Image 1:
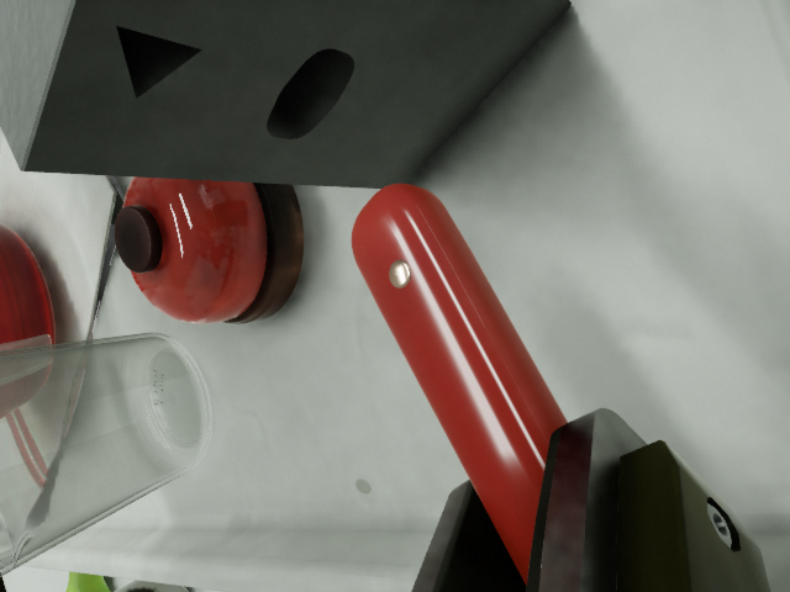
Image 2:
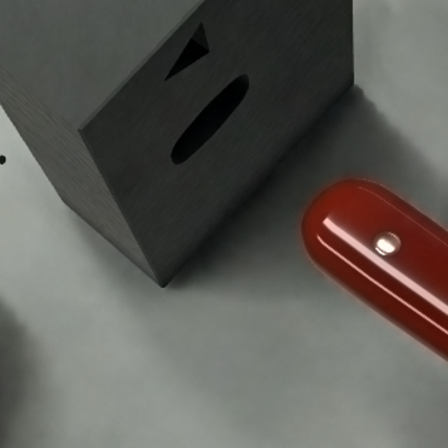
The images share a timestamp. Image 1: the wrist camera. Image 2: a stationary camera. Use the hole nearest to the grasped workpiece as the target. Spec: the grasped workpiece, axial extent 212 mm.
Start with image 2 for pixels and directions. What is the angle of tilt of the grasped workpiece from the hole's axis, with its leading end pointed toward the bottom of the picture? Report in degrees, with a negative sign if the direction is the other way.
+2.3
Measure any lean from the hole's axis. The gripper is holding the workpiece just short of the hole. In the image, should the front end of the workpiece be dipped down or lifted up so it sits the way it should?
up
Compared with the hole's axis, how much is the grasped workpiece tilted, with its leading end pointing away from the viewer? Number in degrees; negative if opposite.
+9.2
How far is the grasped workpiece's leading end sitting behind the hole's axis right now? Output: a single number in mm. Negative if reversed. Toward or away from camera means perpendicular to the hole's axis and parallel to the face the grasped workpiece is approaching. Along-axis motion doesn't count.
0
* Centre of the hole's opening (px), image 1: (310, 97)
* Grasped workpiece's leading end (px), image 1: (379, 198)
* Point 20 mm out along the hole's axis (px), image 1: (363, 177)
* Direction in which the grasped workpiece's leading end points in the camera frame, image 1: [-0.42, -0.83, 0.37]
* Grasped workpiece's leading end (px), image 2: (315, 202)
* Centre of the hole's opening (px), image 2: (210, 120)
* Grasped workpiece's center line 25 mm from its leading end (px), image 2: (427, 283)
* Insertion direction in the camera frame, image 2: [-0.68, -0.60, 0.41]
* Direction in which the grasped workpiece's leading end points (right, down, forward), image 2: [-0.63, -0.54, 0.56]
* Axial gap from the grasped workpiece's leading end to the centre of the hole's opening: 25 mm
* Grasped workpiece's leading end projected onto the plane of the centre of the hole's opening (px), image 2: (210, 120)
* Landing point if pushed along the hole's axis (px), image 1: (311, 97)
